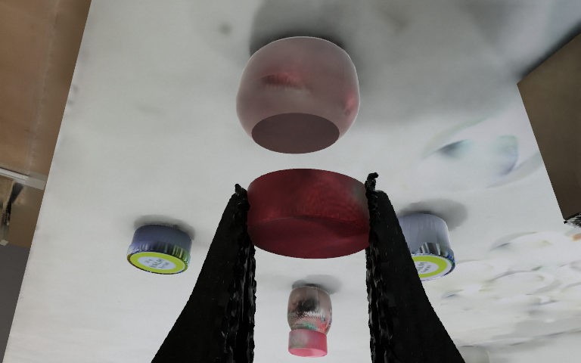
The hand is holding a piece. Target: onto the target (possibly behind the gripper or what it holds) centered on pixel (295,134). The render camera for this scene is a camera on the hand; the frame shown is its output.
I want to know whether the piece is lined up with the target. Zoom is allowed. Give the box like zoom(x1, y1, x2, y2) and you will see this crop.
zoom(210, 80, 430, 300)
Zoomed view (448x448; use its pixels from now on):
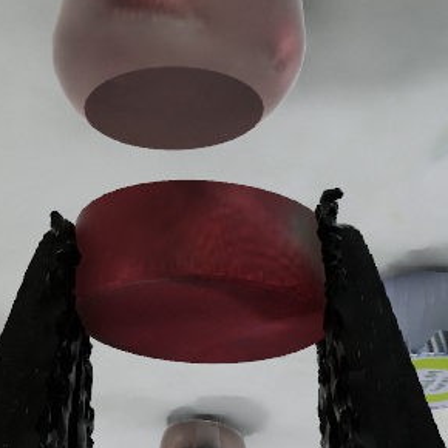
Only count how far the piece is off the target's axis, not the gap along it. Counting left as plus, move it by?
4.6 mm
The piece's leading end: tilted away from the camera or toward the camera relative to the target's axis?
toward
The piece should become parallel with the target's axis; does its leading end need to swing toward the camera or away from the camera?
away
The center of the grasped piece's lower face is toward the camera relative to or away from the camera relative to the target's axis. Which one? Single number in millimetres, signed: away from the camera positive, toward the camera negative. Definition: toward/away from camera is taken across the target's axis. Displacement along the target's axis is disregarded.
-2.4
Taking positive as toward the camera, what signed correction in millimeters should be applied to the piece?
-2.4 mm
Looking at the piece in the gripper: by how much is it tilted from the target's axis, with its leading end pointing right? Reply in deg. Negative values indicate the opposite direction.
0
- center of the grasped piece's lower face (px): (200, 234)
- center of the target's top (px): (173, 110)
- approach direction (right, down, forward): [0.04, -0.83, 0.56]
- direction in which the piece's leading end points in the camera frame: [0.05, -0.87, 0.49]
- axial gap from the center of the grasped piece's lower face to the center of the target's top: 24.1 mm
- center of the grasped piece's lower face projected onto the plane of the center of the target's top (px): (203, 101)
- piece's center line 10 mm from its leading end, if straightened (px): (199, 299)
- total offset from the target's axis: 5.2 mm
